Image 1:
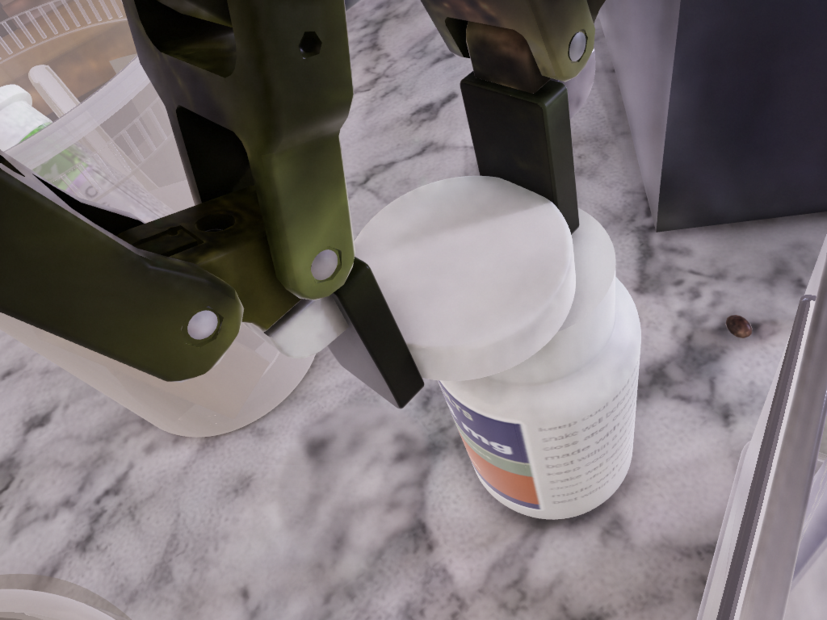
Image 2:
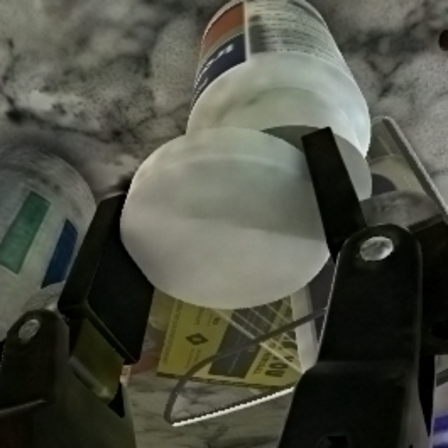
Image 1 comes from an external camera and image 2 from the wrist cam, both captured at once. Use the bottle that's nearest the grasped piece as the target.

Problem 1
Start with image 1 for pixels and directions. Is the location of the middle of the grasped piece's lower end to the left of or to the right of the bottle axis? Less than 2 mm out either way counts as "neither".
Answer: left

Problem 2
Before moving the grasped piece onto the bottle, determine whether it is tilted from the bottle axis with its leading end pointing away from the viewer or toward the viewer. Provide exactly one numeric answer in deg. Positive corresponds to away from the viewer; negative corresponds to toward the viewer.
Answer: -1

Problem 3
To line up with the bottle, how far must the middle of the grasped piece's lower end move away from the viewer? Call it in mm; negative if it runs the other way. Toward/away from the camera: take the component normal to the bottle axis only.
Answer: 6

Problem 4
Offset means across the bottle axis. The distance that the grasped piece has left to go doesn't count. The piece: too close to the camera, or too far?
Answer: Too close

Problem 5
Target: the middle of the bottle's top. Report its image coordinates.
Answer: [519, 262]

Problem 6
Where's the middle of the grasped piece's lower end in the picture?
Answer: [463, 287]

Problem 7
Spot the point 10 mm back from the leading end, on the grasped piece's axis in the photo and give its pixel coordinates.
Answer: [454, 256]

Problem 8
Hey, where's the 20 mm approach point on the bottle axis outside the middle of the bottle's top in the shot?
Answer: [508, 196]

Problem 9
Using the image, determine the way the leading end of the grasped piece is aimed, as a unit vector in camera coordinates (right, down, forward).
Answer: [0.24, 0.60, 0.77]

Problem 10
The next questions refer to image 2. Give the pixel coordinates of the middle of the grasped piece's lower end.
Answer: [228, 212]

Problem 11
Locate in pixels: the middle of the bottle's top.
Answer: [288, 199]

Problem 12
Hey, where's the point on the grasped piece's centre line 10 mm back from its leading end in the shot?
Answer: [227, 242]

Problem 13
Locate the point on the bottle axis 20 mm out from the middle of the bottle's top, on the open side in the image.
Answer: [296, 260]

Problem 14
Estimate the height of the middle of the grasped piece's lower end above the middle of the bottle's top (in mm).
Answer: 3 mm

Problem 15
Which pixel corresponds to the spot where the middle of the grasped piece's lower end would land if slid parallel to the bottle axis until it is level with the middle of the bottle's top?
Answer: [228, 204]

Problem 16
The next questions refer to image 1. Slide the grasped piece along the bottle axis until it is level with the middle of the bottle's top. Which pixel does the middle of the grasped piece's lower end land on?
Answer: [465, 295]
